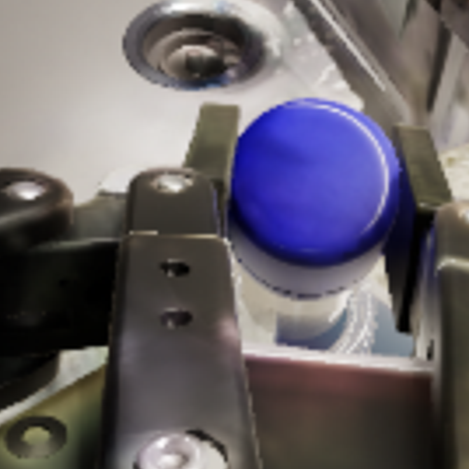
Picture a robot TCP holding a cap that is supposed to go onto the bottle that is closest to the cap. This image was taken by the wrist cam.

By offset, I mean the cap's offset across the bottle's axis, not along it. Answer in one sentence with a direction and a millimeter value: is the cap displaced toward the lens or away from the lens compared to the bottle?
It is displaced 1.8 mm away from the lens.

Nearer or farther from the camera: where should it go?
nearer

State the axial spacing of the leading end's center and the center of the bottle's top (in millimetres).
6.0 mm

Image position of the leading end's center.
(306, 218)

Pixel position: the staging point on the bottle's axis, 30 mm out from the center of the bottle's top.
(311, 141)

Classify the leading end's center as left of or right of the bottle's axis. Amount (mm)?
Right, 0.7 mm

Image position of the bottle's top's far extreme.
(306, 191)

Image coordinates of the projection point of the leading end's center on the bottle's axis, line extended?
(302, 225)

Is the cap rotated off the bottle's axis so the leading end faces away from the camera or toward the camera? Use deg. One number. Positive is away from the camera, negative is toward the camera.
17

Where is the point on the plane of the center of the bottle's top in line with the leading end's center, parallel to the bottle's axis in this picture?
(304, 237)

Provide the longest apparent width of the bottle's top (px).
132 px

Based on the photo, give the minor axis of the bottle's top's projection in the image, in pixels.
111 px

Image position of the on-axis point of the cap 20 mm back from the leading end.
(313, 179)

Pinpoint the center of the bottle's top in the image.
(300, 244)
